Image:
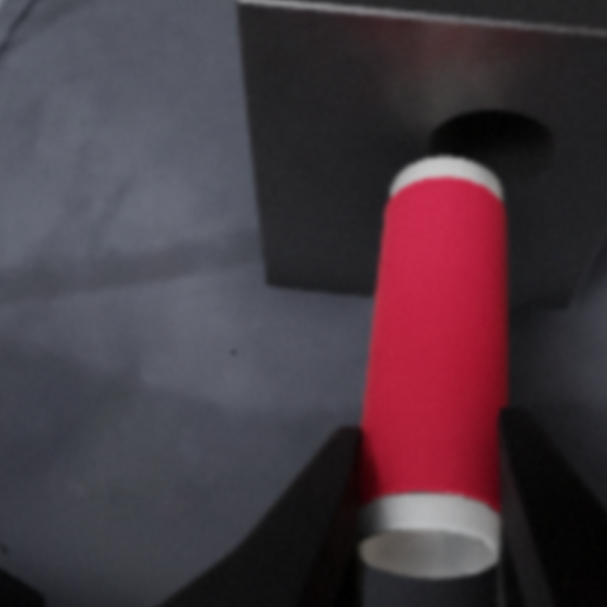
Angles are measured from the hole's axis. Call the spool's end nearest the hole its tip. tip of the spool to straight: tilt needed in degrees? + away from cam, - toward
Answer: -11°
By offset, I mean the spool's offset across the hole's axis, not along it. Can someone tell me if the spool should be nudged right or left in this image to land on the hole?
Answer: It should be nudged right.
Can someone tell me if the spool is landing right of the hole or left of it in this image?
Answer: It's landing left of it.
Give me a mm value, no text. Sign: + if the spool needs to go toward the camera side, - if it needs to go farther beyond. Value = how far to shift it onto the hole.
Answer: -2.2
